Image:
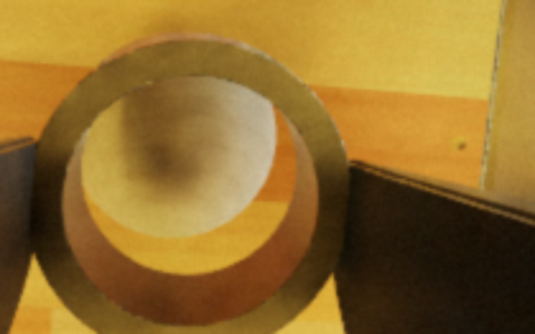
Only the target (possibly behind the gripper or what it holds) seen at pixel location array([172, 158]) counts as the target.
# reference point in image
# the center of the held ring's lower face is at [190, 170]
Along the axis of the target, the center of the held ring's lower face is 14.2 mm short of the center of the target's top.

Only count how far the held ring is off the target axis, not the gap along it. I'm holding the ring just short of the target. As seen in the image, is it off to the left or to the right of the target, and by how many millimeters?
To the right, 3.1 mm
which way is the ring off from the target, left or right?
right
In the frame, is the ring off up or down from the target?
up
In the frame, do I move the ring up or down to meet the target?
down
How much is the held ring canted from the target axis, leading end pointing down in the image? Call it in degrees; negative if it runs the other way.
0
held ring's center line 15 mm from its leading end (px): [192, 201]
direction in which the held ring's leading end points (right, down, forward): [-0.08, -0.08, 0.99]
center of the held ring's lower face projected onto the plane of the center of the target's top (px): [190, 147]
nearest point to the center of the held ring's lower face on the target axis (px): [169, 182]
